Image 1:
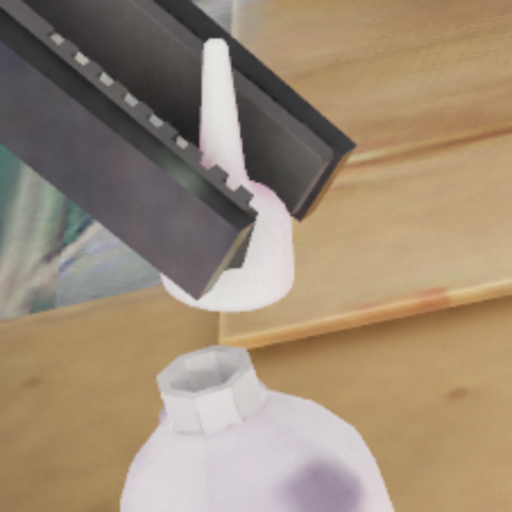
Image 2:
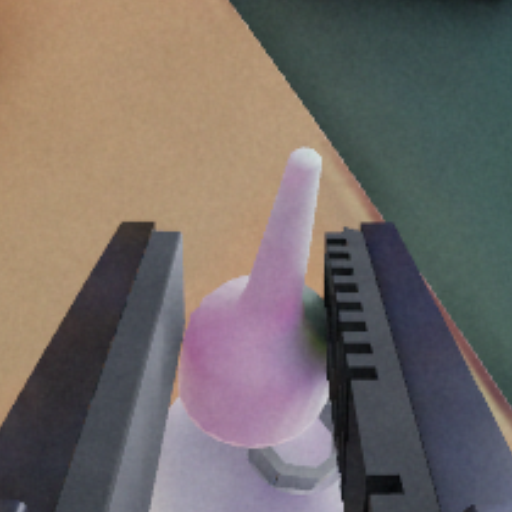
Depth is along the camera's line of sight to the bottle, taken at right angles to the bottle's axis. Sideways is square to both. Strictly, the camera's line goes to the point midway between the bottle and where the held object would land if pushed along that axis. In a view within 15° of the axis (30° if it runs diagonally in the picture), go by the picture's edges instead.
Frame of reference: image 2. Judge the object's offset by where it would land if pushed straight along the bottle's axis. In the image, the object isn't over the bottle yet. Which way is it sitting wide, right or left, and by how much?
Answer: Left, 7.6 mm
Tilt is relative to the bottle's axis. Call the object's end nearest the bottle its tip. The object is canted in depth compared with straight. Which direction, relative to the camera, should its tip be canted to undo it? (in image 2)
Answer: Away from the camera
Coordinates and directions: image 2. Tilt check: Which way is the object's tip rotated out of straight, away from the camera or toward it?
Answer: The tip is rotated 13° toward the camera.
